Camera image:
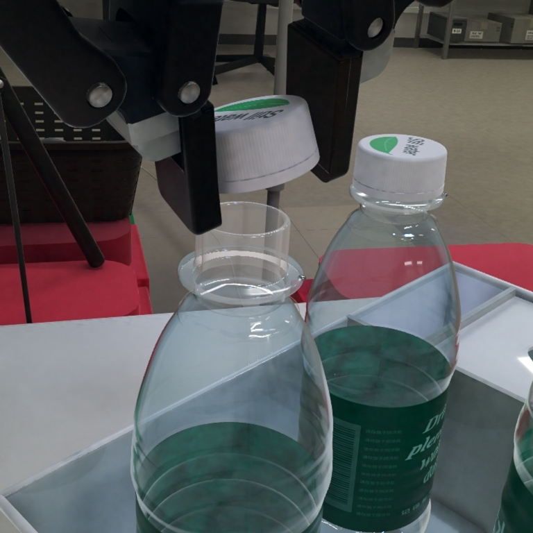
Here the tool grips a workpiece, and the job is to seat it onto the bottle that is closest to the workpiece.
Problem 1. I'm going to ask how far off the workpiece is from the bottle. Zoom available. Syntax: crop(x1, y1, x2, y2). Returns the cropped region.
crop(150, 60, 370, 280)
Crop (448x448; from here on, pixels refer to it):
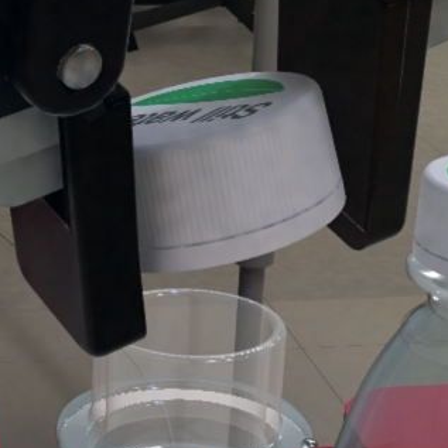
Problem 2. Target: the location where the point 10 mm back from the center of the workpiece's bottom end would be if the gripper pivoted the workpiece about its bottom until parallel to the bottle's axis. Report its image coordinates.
(223, 147)
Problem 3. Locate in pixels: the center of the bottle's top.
(189, 321)
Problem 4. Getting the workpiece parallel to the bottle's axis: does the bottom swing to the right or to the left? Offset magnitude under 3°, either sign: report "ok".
Left
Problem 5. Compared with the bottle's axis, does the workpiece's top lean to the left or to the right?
Left
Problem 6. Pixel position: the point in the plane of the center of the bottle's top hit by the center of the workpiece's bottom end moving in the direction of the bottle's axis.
(214, 318)
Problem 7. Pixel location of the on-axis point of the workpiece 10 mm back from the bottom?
(202, 149)
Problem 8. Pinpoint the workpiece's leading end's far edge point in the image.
(220, 187)
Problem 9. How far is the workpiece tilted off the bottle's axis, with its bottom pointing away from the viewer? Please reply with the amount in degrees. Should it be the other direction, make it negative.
-0.2
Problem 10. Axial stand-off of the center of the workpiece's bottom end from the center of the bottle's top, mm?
13 mm
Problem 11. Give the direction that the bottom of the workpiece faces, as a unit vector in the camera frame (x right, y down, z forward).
[0.21, 0.88, 0.42]
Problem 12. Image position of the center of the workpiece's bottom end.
(219, 224)
